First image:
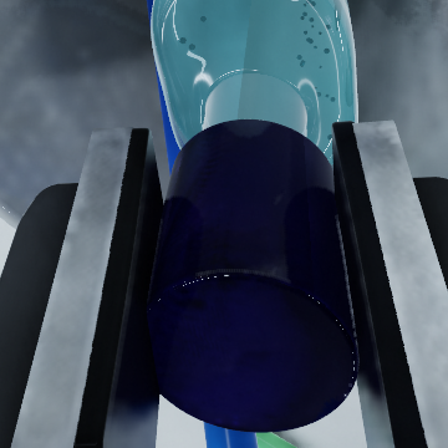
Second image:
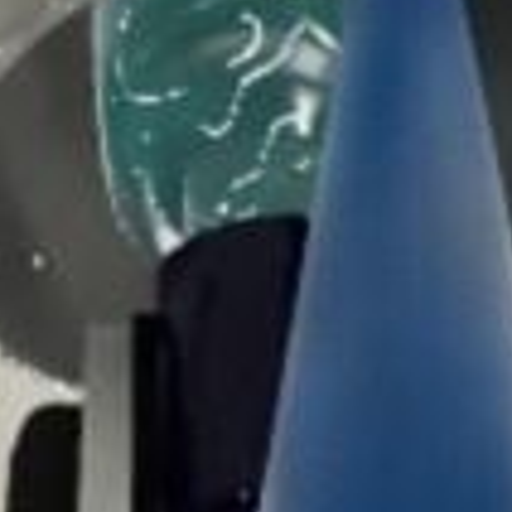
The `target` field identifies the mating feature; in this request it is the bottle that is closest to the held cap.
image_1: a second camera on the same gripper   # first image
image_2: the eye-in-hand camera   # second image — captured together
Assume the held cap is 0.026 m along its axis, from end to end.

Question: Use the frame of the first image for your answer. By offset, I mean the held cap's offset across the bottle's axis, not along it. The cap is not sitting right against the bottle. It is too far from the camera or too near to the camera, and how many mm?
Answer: Too far from the camera, by 1.9 mm.
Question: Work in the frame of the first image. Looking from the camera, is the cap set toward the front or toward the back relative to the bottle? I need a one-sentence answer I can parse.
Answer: It is set toward the back.
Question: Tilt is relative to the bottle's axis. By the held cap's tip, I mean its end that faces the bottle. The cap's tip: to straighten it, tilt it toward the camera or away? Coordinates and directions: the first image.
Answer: Toward, by 4°.
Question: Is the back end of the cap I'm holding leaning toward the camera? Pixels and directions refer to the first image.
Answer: Yes.
